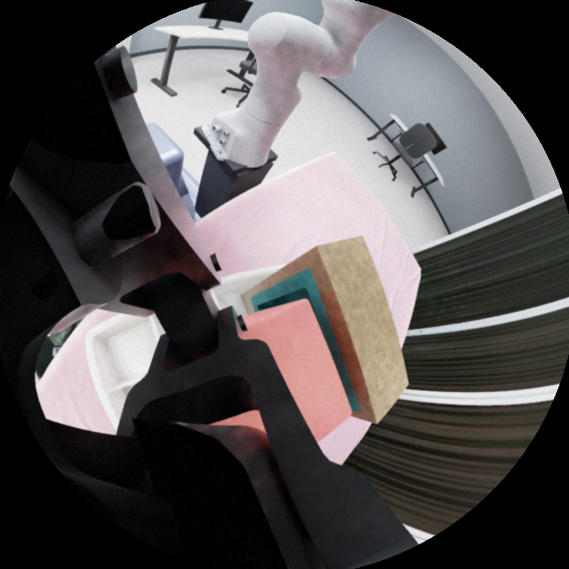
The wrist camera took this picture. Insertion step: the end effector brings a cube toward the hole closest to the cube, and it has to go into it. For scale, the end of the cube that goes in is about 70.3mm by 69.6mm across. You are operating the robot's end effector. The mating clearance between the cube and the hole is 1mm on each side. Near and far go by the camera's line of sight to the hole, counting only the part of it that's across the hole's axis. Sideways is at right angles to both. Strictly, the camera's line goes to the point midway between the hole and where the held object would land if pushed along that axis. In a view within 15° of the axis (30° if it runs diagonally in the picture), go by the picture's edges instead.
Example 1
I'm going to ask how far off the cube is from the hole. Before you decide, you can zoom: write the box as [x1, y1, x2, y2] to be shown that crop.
[160, 200, 440, 480]
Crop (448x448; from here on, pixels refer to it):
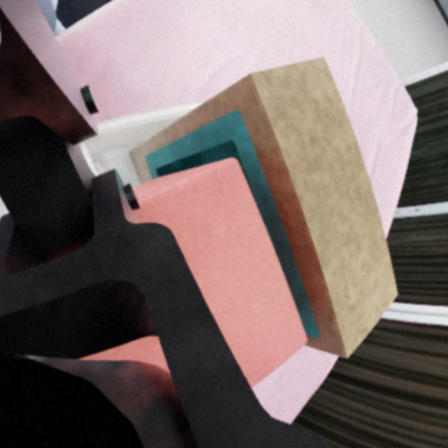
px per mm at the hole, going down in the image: 2.3
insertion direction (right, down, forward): [0.80, -0.29, 0.52]

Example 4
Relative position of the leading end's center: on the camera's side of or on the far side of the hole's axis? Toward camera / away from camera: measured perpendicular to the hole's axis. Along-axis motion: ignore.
camera's side

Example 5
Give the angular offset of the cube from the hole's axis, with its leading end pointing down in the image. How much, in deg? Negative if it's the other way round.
-0.5
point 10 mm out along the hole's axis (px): (196, 244)
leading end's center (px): (223, 248)
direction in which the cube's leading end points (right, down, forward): [0.82, -0.33, 0.47]

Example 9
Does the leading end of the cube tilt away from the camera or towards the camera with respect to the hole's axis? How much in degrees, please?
towards, 4.1°

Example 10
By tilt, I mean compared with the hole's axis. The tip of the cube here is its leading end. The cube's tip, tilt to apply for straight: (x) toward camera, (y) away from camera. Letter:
y
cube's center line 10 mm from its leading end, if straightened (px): (203, 260)
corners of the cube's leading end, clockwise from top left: (160, 176), (238, 154), (311, 340), (215, 298)

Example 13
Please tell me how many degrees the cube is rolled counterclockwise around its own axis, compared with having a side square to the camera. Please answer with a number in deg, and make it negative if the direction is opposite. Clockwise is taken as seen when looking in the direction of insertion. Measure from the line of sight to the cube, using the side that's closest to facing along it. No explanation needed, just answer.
-20.3
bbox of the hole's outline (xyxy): [155, 138, 299, 318]
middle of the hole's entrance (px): (215, 234)
